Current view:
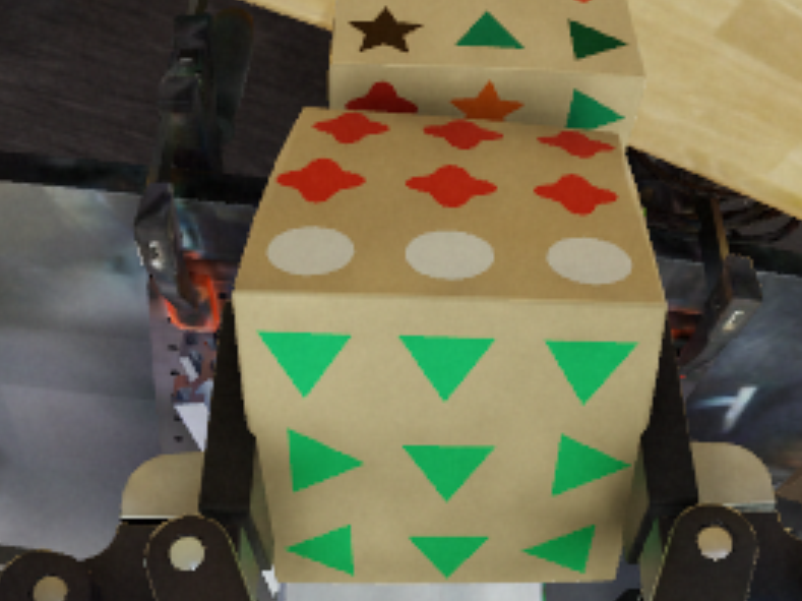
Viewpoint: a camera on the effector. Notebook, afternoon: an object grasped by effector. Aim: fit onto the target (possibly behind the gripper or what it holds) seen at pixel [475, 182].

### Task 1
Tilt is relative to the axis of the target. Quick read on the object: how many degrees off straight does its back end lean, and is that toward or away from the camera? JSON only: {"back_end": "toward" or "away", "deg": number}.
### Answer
{"back_end": "toward", "deg": 19}
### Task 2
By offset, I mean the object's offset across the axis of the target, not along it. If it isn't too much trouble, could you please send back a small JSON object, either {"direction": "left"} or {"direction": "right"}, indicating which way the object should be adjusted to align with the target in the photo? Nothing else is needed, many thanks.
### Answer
{"direction": "right"}
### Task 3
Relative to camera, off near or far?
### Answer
Far
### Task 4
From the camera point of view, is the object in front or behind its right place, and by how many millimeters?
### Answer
Behind, 3.3 mm
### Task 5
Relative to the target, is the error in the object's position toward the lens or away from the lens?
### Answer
Away from the lens
